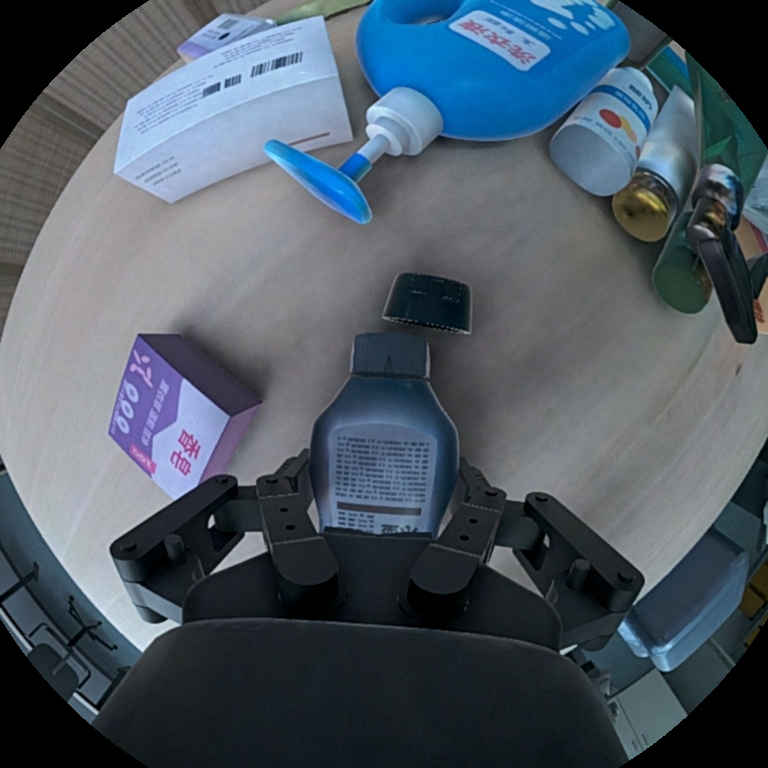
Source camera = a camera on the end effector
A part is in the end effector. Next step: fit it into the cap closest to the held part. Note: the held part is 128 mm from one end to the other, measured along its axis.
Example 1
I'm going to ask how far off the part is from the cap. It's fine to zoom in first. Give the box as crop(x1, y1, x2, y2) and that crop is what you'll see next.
crop(210, 200, 520, 510)
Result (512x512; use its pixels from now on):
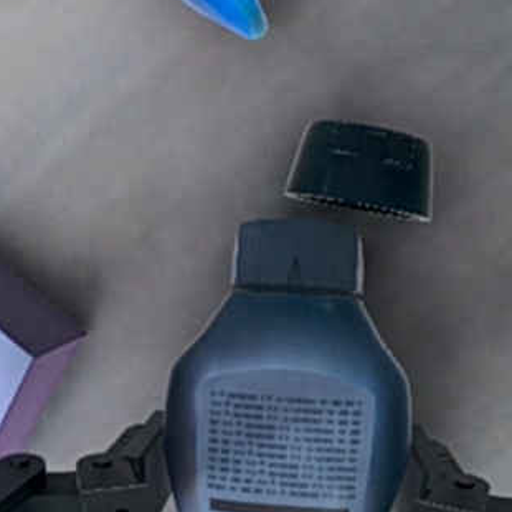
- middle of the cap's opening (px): (356, 207)
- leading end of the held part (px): (299, 231)
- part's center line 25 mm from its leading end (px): (293, 323)
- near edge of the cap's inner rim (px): (360, 204)
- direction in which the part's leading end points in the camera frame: [0.06, -1.00, 0.05]
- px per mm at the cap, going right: 3.7
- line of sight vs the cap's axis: 87°
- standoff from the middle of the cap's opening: 9.2 mm
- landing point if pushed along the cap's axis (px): (305, 198)

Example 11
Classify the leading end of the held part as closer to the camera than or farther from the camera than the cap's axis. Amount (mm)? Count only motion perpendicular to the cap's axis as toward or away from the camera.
Hard to tell from this view: probably between 18.0 mm closer and 9.0 mm farther. I'd look again from closer, or from another side.

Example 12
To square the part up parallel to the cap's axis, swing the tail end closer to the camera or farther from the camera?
farther

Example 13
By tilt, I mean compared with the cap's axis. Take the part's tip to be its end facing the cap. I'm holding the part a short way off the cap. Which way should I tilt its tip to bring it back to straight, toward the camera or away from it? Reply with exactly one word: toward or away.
toward

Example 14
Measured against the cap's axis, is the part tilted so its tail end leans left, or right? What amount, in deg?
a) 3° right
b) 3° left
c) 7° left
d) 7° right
d
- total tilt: 14°
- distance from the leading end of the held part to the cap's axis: 14.1 mm
